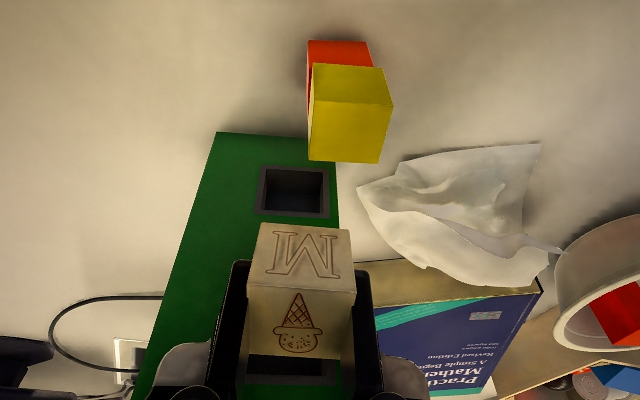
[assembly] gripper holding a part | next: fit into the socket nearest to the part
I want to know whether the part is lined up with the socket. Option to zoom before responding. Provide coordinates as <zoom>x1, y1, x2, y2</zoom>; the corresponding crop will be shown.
<zoom>200, 170, 430, 400</zoom>
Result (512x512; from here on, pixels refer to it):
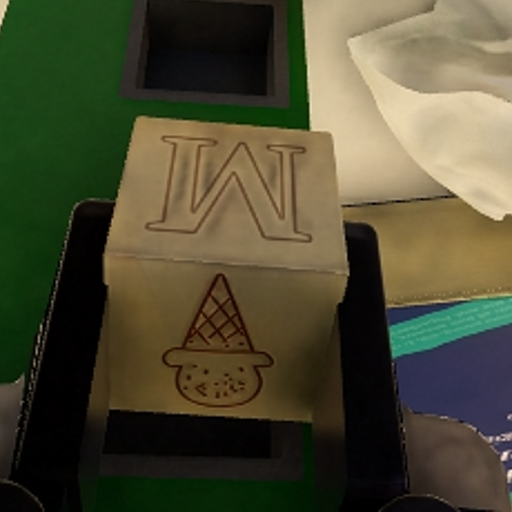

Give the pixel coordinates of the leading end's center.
[215, 333]

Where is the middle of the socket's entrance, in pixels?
[189, 360]

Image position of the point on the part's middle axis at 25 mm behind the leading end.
[228, 209]

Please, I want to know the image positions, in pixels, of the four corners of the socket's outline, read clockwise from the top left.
[108, 275], [279, 282], [283, 458], [82, 453]

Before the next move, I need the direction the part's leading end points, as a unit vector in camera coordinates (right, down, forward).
[-0.11, 0.85, 0.52]

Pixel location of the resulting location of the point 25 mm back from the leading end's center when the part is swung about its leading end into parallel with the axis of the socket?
[226, 246]

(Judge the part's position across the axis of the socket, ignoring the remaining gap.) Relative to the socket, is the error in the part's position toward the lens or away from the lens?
Toward the lens

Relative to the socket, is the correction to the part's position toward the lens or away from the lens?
Away from the lens

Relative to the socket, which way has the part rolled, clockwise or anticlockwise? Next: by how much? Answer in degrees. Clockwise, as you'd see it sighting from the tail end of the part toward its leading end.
clockwise, 1.8°

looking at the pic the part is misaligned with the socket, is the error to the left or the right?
to the right

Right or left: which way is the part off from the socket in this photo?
It's off to the right.

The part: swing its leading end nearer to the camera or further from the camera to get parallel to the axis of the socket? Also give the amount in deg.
further, 14.5°

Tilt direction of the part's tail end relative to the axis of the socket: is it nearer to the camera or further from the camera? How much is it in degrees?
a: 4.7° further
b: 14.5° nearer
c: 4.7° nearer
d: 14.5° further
d

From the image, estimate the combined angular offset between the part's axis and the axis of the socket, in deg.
14.5°
